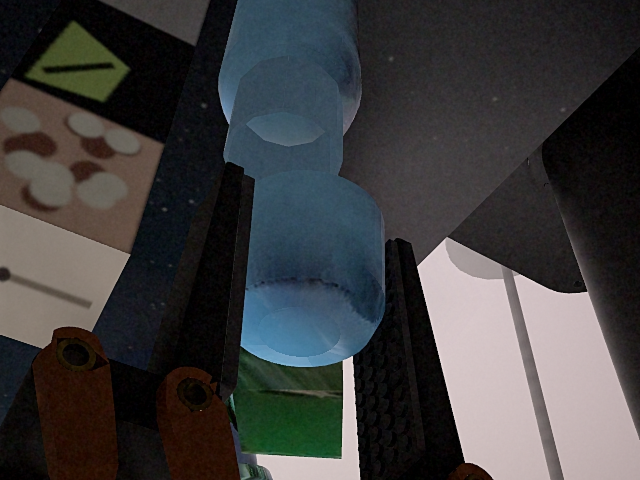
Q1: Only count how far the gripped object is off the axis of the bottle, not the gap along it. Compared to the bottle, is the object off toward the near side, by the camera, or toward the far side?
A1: Toward the far side, 2 mm.

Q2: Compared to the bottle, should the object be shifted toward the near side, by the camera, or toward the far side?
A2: Toward the near side, 2 mm.

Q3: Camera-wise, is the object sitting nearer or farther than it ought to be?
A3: farther

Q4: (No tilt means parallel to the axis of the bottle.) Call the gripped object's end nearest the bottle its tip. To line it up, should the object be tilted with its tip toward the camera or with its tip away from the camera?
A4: Tilt it 5° with its tip away from the camera.

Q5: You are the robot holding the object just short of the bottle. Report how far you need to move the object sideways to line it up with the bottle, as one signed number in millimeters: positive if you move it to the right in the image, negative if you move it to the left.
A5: -8 mm

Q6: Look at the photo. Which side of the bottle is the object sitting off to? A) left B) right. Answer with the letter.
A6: B
